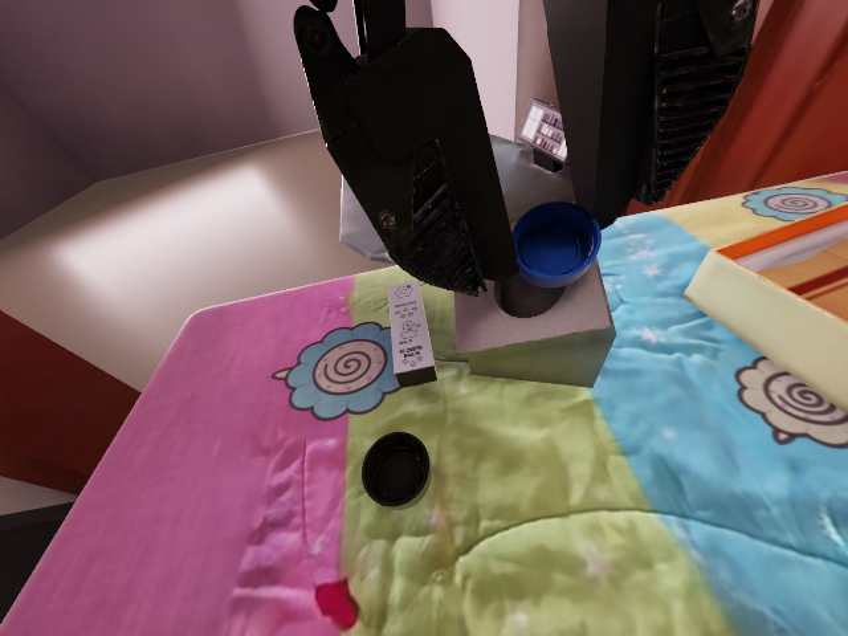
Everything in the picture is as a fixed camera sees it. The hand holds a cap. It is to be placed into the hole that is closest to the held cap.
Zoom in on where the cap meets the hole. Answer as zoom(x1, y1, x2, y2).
zoom(450, 150, 680, 380)
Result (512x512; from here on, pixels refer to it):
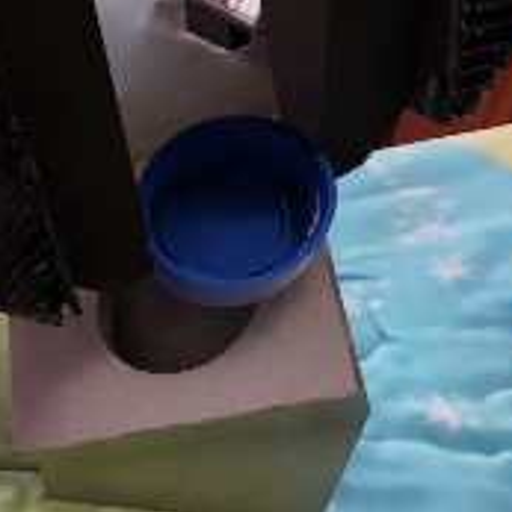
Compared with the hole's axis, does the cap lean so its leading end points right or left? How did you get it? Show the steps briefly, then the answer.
Leading end at (222, 233)
10 mm back along its center line: (228, 209)
If it were straight, that would be at (206, 208)
The difference has a component of 21.1 px right
At about 6.12 px/mm, that's 21.1 / 6.12 = 3.4 mm
Its rear end leans asin(3.4 / 10) = 20° that way, so its leading end points left
=> Left
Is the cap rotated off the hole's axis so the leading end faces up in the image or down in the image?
Up
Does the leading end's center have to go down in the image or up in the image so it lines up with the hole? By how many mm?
Down, 5.8 mm
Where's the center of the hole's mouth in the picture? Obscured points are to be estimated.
(172, 297)
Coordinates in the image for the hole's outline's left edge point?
(97, 318)
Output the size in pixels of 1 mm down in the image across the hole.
4.3
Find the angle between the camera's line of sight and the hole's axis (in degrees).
30°
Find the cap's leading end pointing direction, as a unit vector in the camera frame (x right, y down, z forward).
[0.28, 0.23, 0.93]
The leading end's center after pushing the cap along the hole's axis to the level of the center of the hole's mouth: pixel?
(235, 252)
